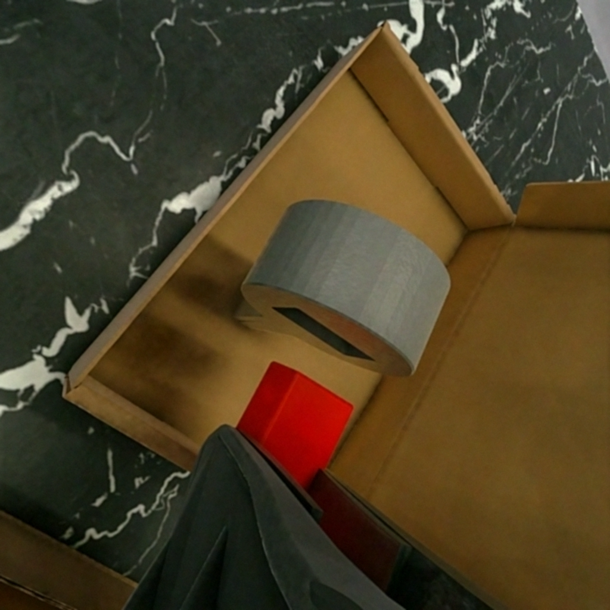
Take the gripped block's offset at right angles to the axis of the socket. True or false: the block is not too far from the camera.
False
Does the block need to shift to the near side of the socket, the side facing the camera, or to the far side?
near
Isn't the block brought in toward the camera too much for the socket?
No
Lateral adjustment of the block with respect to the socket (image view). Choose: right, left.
Left
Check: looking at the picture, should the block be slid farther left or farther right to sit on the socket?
Farther left
